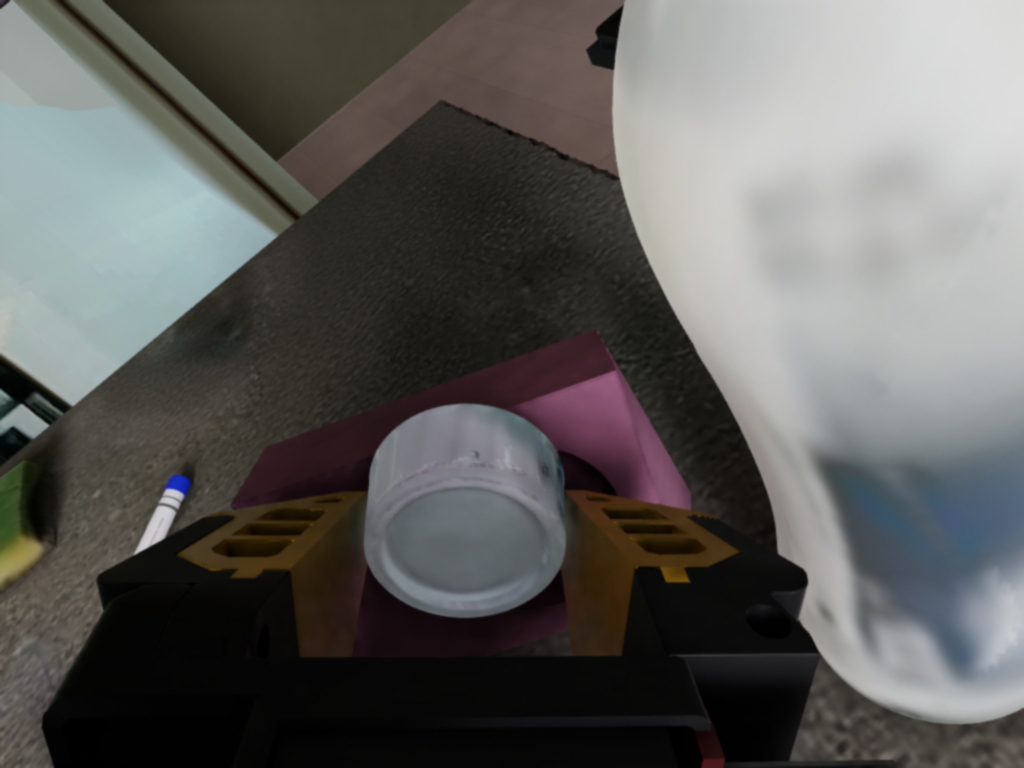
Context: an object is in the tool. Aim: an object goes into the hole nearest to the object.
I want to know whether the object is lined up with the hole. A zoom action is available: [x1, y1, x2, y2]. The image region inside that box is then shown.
[200, 198, 770, 768]
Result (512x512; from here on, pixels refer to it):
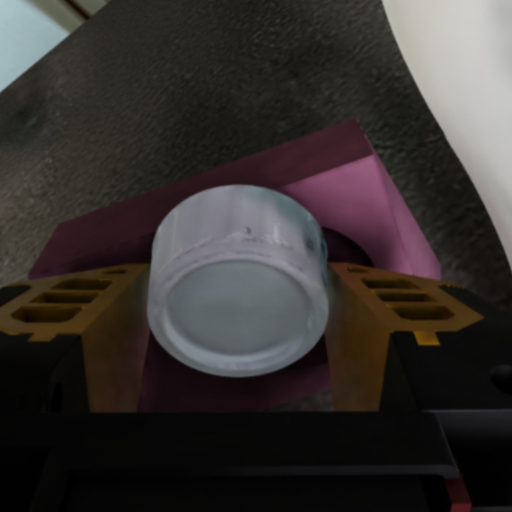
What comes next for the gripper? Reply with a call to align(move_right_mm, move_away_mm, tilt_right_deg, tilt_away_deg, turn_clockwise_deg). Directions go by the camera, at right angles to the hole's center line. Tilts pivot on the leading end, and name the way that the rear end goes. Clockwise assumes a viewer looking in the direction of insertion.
align(14.5, 19.5, 1, -9, 0)
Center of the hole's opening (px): (294, 300)
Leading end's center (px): (240, 255)
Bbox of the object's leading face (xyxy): [152, 183, 326, 318]
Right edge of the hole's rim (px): (380, 296)
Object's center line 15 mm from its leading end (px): (239, 295)
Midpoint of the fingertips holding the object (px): (240, 287)
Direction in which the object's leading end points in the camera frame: [-0.03, -0.53, 0.85]
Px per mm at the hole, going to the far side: 2.9
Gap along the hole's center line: 6.8 mm
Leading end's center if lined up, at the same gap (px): (296, 314)
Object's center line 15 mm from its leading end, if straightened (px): (239, 287)
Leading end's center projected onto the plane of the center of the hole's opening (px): (240, 243)
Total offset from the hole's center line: 24.3 mm
